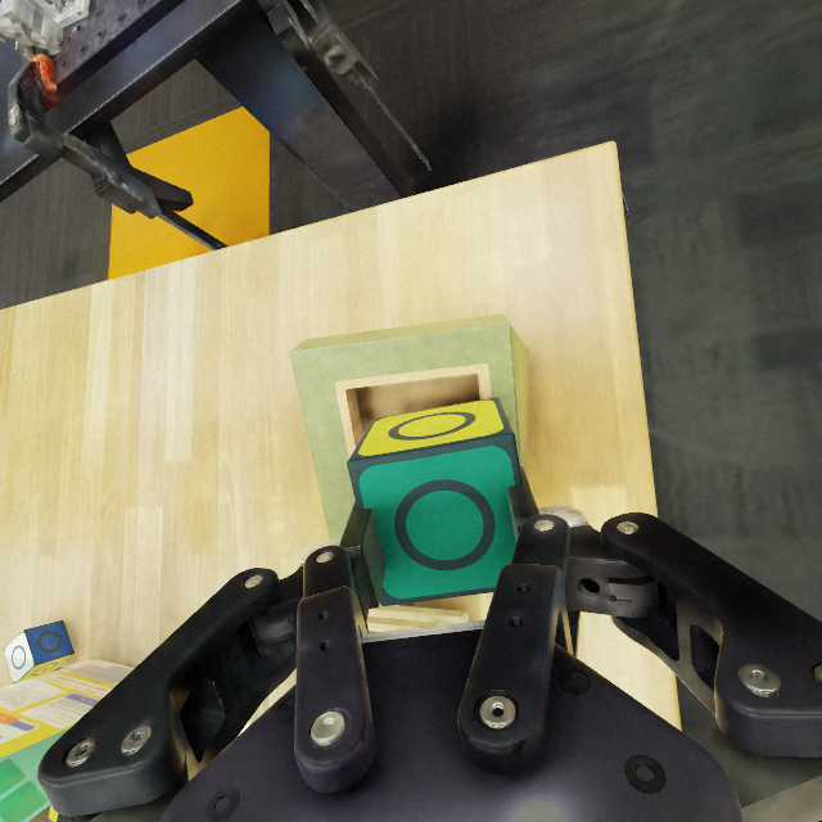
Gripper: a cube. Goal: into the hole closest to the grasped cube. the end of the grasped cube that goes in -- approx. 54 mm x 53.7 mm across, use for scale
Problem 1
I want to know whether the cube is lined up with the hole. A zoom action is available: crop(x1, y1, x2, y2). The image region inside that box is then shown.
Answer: crop(270, 290, 630, 650)
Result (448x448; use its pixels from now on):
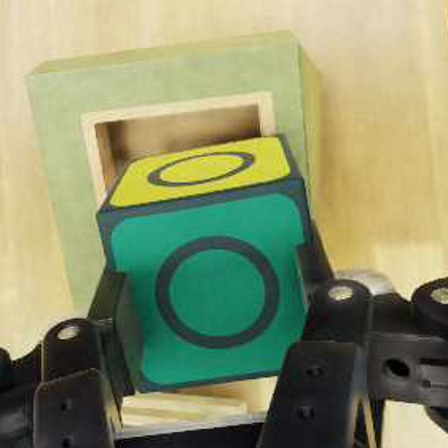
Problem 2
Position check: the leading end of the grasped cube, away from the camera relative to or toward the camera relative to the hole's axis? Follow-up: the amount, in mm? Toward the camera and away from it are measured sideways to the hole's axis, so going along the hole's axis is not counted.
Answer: Away, 8.1 mm
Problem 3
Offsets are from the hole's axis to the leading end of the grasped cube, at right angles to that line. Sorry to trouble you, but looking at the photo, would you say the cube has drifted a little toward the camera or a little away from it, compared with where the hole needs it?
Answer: away
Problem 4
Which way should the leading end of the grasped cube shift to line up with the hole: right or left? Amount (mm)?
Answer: Left, 11.2 mm
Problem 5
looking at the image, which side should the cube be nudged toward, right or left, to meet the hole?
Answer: left
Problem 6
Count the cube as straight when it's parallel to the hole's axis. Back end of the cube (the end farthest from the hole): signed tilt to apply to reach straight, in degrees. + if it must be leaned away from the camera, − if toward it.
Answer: 5°
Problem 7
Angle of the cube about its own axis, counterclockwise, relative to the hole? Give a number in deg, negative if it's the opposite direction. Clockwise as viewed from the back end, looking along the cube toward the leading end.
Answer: 4
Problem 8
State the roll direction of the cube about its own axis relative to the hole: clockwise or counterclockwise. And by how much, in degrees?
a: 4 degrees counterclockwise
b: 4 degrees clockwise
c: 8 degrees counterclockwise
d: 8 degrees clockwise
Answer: a
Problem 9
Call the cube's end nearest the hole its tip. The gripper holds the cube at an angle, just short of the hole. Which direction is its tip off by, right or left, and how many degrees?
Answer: Right, 2 degrees
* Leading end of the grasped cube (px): x=219, y=220
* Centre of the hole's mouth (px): x=187, y=191
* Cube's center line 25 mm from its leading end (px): x=217, y=248
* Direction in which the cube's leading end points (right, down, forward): [0.09, -0.23, 0.97]
